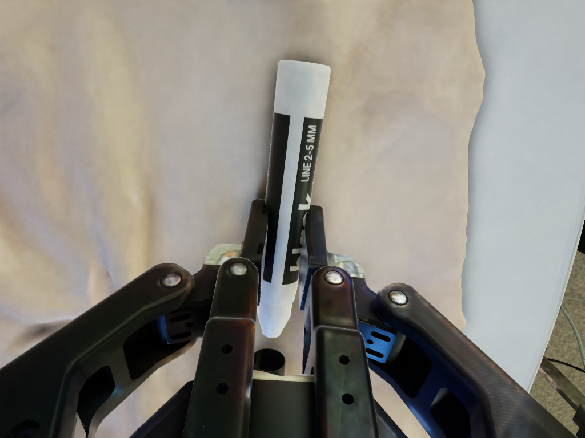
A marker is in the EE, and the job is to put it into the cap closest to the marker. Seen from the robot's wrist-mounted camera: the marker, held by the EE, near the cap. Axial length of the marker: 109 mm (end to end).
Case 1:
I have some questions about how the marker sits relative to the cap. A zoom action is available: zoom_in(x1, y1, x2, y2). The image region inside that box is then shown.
zoom_in(170, 220, 350, 400)
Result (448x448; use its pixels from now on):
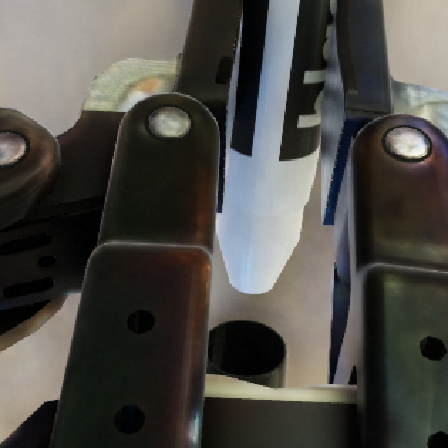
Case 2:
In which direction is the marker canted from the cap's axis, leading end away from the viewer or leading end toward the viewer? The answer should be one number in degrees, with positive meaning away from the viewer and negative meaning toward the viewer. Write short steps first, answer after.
If it were straight, the marker would be seen about 54° from end-on
It's seen about 53° from end-on
Its rear end leans 54 - 53 = 1° toward the viewer, so its leading end points away from the viewer
Final answer: 1
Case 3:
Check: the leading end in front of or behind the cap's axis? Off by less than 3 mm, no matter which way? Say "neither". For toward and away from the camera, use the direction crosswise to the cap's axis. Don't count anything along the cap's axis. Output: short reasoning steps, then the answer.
Leading end at [251, 279], cap at [244, 347]
Gap along the axis ≈ 15.9 mm
Pushed straight in, it lands at [243, 353]
Its miss has a component of 5.7 px toward the viewer
Scale that way ≈ 3.8 px/mm
Offset = 5.7 / 3.8 = 1.5 mm
Final answer: neither
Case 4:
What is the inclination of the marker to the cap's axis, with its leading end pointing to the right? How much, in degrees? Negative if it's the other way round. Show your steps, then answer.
Leading end at [251, 279]
50 mm back along its center line: [285, 14]
If it were straight, that would be at [282, 12]
The difference has a component of 2.5 px to the right
At about 6.35 px/mm, that's 2.5 / 6.35 = 0.4 mm
Its rear end leans asin(0.4 / 50) = 0° that way
Final answer: 0
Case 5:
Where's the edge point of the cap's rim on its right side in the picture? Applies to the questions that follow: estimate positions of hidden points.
[285, 351]
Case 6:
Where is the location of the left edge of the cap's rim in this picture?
[204, 343]
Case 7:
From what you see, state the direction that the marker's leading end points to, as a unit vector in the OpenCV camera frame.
[-0.12, 0.94, 0.33]
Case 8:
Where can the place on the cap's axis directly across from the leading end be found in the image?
[253, 274]
